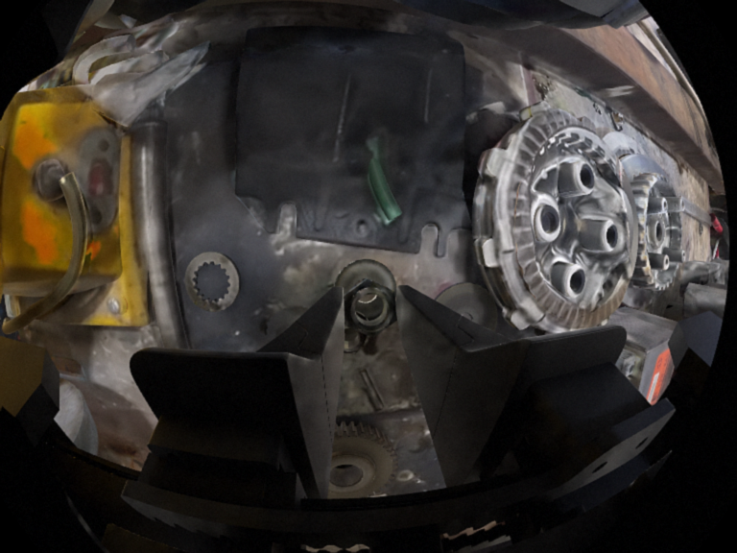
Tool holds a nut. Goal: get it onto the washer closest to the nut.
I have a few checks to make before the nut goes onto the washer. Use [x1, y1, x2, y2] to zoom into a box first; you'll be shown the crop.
[310, 220, 440, 350]
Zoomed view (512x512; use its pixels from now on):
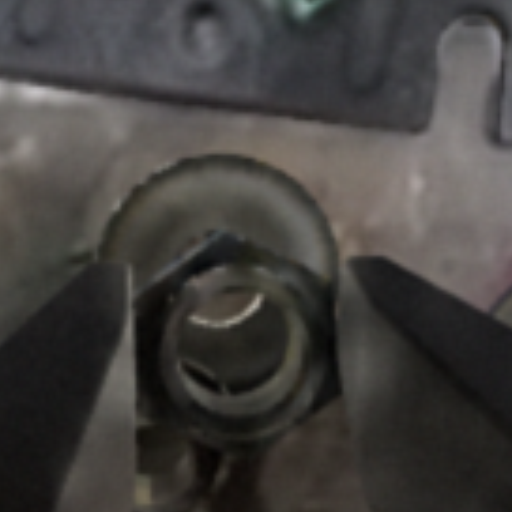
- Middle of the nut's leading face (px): [231, 338]
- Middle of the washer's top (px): [219, 279]
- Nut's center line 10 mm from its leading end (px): [239, 355]
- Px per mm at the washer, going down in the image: 8.4
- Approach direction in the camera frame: [-0.17, -0.14, 0.98]
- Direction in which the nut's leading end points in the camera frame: [-0.08, -0.06, 1.00]
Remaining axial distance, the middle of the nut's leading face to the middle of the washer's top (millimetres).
Hard to tell from nearly end-on: probably 12 to 26 mm. A look from the side would settle it.
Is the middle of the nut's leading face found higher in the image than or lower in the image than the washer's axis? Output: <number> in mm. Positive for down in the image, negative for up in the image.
3.2
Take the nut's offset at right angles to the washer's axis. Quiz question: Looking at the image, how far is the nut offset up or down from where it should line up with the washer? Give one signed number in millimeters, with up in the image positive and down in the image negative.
-3.2 mm
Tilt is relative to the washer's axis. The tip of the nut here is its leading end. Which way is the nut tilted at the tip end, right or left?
Right
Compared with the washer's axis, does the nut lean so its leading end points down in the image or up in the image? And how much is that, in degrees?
5° down
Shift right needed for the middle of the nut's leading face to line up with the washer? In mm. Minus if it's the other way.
1.4
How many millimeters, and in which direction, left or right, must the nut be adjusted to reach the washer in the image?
1.4 mm, right
